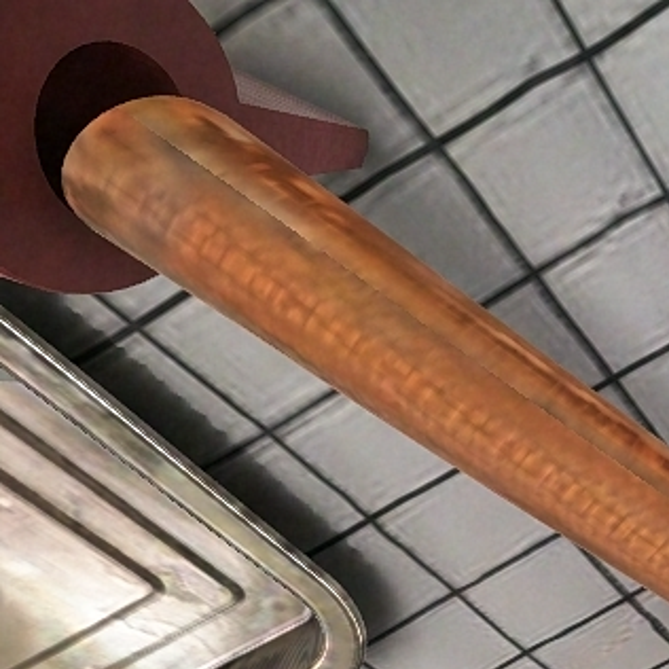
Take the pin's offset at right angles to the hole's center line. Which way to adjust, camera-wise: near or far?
Far.
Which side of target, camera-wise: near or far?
Near.
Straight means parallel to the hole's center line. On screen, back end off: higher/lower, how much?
Lower, 17°
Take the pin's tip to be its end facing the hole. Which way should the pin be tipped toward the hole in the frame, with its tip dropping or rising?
dropping
